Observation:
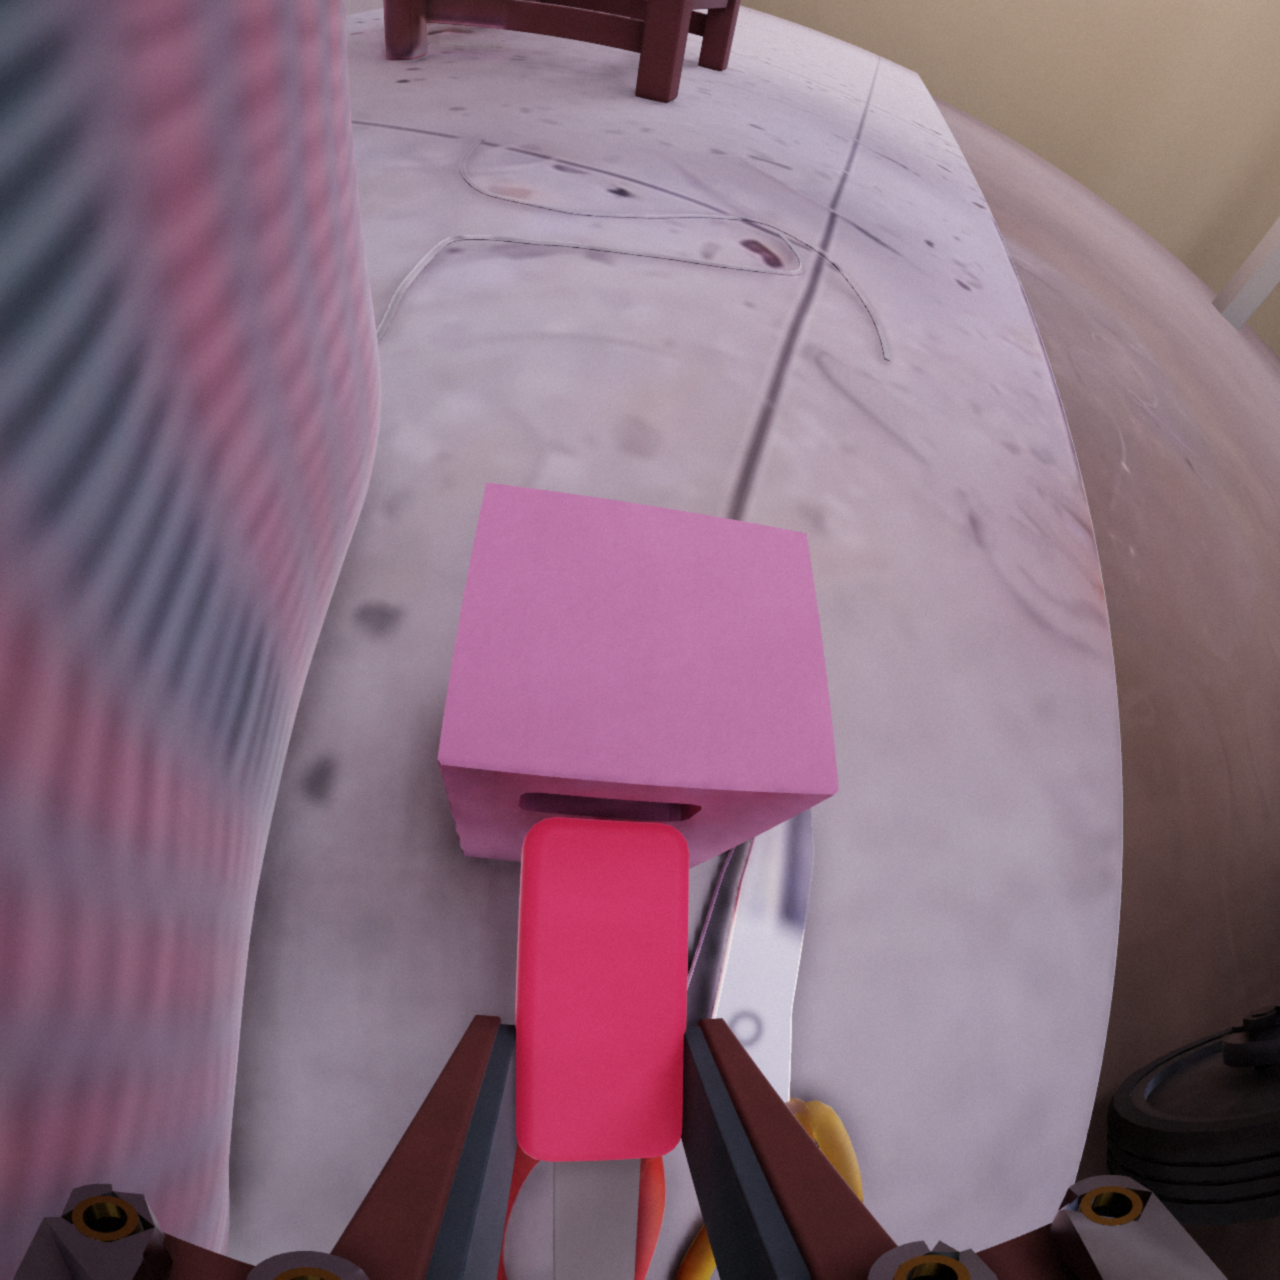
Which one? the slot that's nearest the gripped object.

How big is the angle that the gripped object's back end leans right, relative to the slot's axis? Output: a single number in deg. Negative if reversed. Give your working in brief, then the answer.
Leading end at (606, 822)
50 mm back along its center line: (598, 1112)
If it were straight, that would be at (598, 1121)
The difference has a component of 0.0 px right
At about 6.34 px/mm, that's 0.0 / 6.34 = 0.0 mm
Its back end leans asin(0.0 / 50) = 0° that way
Final answer: 0
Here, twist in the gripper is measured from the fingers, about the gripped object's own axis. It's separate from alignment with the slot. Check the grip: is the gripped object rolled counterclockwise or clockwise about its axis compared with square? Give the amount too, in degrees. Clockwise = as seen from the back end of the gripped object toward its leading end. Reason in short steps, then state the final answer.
Across its leading end, its midline runs from (533, 817) to (675, 825)
Square in the fingers, that would run from (533, 818) to (678, 824)
So it's rolled about 9° clockwise
Final answer: 9 degrees clockwise
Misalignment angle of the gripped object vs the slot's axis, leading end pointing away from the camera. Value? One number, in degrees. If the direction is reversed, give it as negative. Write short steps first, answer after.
Leading end at (606, 822)
50 mm back along its center line: (598, 1112)
If it were straight, that would be at (598, 1121)
The difference has a component of 7.6 px away from the camera
At about 1.39 px/mm, that's 7.6 / 1.39 = 5.5 mm
Its back end leans asin(5.5 / 50) = 6° that way, so its leading end points towards the camera
Final answer: -6
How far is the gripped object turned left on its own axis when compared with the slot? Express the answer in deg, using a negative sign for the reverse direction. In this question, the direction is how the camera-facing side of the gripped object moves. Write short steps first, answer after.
Across its leading end, its midline runs from (533, 817) to (675, 825)
Matched to the slot, that would run from (533, 817) to (676, 825)
So it's rolled about 1° right
Final answer: -1
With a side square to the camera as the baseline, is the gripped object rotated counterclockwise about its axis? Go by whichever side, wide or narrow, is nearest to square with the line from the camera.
No
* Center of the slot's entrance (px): (609, 808)
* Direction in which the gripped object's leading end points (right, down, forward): [0.02, -0.92, 0.38]
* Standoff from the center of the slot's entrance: 1.8 mm
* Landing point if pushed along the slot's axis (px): (606, 811)
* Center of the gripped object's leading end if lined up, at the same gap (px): (608, 819)
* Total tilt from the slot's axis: 6 degrees
